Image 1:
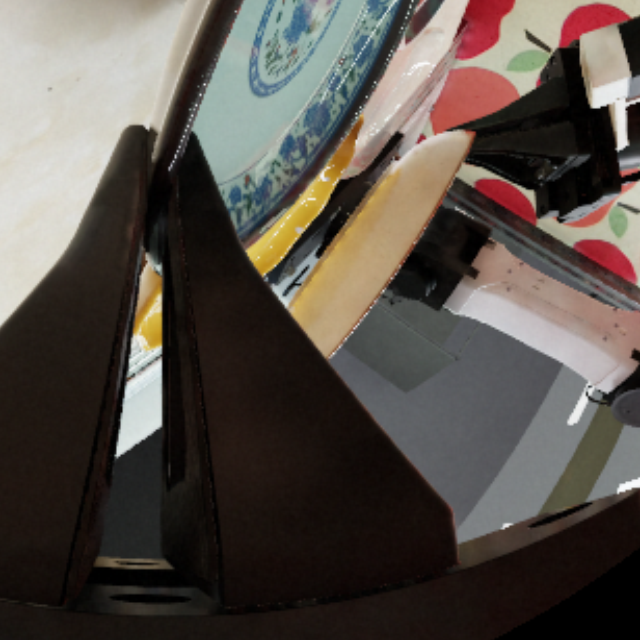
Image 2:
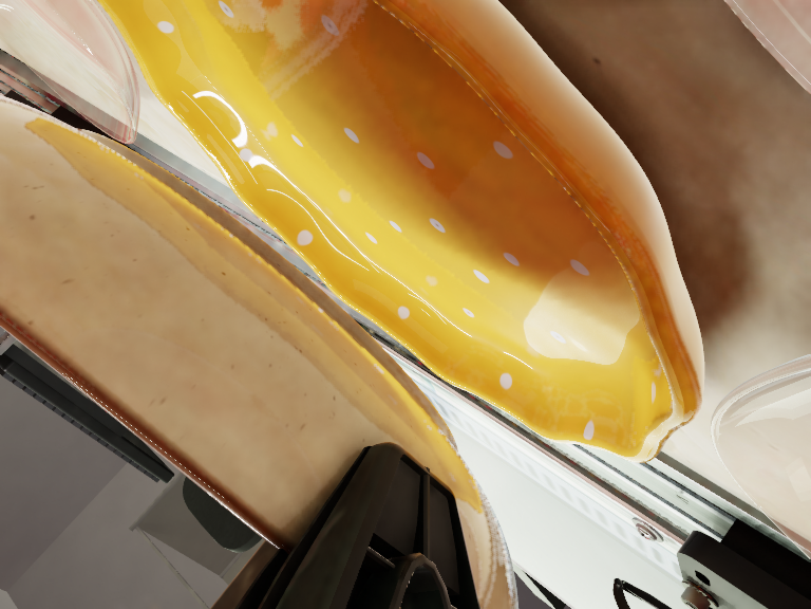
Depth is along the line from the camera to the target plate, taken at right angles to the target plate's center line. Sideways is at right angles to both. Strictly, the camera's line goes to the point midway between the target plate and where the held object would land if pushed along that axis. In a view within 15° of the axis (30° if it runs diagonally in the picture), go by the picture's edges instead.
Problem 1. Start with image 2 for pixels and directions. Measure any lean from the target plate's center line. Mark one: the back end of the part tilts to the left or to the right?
right
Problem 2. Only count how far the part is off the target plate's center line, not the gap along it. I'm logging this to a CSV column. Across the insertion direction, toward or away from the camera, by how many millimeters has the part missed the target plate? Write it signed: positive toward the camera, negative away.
29.8
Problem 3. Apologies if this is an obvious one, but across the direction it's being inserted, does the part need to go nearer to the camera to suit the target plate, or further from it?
further
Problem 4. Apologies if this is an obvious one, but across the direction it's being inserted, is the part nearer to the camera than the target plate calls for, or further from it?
nearer
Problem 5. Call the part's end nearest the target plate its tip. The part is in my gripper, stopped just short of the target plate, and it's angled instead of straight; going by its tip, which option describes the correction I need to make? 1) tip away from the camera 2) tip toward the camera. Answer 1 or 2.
2
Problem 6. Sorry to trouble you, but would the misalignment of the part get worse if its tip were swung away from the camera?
Yes
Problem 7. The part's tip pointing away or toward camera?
away
